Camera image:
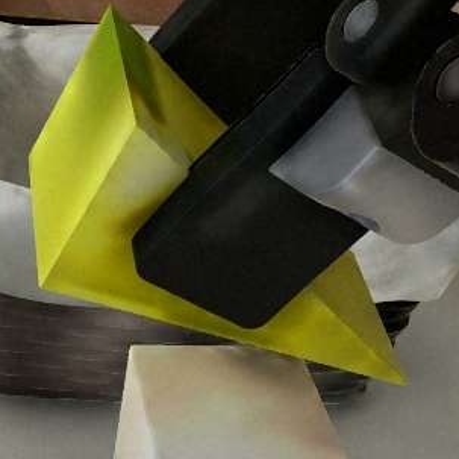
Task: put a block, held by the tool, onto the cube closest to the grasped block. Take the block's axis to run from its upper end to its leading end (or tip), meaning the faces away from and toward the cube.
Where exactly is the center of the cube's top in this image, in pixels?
[235, 402]

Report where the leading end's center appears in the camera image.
[214, 269]

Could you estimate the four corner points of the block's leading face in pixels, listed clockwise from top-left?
[28, 155], [350, 255], [404, 387], [39, 288]

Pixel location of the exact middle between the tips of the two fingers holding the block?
[175, 211]

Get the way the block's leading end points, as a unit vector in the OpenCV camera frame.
[-0.42, 0.75, 0.51]

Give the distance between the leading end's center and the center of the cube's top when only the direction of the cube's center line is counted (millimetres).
16.8 mm

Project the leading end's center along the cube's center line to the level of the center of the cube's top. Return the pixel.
[198, 357]

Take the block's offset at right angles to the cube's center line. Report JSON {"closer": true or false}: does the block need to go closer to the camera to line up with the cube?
{"closer": true}

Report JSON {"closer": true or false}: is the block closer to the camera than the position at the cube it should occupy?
{"closer": false}

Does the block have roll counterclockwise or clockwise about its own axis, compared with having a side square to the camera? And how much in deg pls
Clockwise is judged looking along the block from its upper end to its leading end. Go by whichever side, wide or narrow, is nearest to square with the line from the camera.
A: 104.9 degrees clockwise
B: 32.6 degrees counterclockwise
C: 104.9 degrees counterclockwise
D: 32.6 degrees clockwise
B

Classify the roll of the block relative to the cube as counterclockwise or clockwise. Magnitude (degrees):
counterclockwise, 0.9 degrees

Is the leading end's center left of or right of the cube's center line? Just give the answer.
left

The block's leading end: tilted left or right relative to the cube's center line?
left

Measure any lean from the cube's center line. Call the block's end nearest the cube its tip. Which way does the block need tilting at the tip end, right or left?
Right
